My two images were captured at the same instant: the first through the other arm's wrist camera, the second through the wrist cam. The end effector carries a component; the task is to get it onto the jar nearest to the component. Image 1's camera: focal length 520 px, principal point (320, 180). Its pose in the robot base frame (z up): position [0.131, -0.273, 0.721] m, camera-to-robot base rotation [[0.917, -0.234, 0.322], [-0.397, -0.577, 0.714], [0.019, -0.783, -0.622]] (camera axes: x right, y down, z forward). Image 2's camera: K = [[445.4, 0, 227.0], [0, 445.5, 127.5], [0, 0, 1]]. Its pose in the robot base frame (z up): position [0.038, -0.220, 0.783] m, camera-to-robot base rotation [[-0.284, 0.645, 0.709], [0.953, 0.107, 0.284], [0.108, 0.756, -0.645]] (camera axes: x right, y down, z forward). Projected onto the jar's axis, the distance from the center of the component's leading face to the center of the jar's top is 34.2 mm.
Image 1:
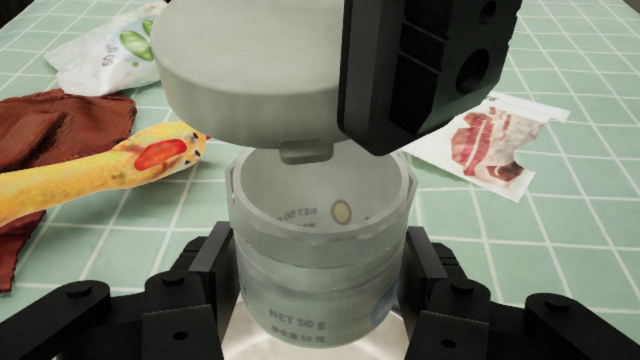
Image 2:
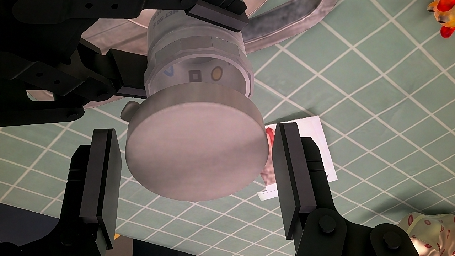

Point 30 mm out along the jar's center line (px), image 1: (324, 65)
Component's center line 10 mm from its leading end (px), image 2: (193, 153)
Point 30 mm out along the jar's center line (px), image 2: (205, 144)
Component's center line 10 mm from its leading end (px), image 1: (291, 25)
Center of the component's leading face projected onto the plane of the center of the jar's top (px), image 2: (188, 74)
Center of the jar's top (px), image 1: (321, 171)
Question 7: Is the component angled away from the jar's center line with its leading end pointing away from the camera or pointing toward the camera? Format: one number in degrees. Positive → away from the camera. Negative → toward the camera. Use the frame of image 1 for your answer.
5
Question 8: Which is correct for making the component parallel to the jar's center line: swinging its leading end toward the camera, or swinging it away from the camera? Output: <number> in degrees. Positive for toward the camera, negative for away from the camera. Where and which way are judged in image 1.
5
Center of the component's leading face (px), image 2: (192, 134)
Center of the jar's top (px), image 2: (200, 92)
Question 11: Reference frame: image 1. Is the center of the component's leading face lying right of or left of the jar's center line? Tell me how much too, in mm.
Left, 6 mm
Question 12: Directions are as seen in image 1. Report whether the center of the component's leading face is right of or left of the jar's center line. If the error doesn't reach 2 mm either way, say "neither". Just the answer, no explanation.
Left
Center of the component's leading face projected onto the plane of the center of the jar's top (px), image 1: (297, 200)
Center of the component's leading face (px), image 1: (296, 71)
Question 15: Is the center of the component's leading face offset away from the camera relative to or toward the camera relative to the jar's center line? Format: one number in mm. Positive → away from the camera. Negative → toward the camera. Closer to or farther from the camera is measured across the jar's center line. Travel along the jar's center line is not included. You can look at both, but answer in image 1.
-11
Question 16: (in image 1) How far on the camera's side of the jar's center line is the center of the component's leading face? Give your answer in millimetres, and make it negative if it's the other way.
11
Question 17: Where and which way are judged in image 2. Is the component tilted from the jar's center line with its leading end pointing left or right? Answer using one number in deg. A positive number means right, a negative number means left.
1
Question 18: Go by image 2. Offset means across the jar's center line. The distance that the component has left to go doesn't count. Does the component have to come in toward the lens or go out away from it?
out
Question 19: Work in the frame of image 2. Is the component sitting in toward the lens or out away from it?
in
